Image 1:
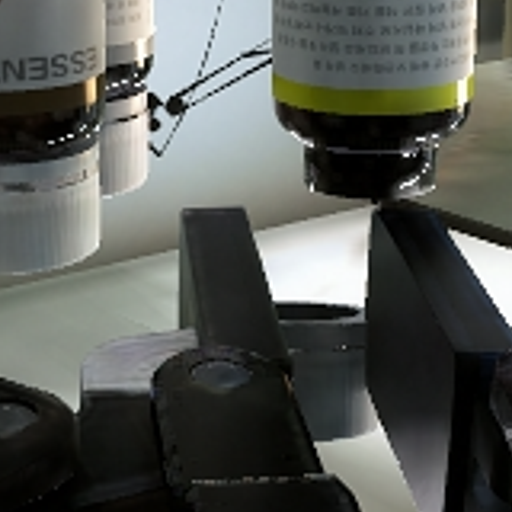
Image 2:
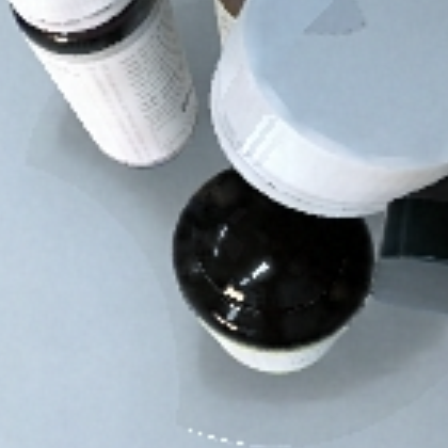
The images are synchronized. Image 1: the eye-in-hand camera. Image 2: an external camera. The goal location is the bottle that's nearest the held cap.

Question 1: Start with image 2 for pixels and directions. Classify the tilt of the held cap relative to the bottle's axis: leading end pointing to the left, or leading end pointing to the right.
Left
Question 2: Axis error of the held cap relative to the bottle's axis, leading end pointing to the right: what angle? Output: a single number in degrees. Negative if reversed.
-13.4
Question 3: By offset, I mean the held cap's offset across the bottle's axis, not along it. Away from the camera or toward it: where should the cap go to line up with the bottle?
Toward it
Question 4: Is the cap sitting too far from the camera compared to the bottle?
Yes
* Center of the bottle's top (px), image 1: [369, 181]
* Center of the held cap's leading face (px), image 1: [292, 311]
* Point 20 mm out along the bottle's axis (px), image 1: [367, 335]
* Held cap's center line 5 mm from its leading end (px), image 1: [292, 352]
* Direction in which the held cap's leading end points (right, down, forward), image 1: [0.00, -1.00, -0.01]
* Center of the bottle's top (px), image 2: [267, 234]
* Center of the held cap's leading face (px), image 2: [328, 105]
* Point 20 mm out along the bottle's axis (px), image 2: [264, 184]
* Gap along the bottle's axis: 15 mm
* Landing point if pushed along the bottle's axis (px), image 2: [319, 155]
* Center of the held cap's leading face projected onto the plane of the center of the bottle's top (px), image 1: [293, 193]
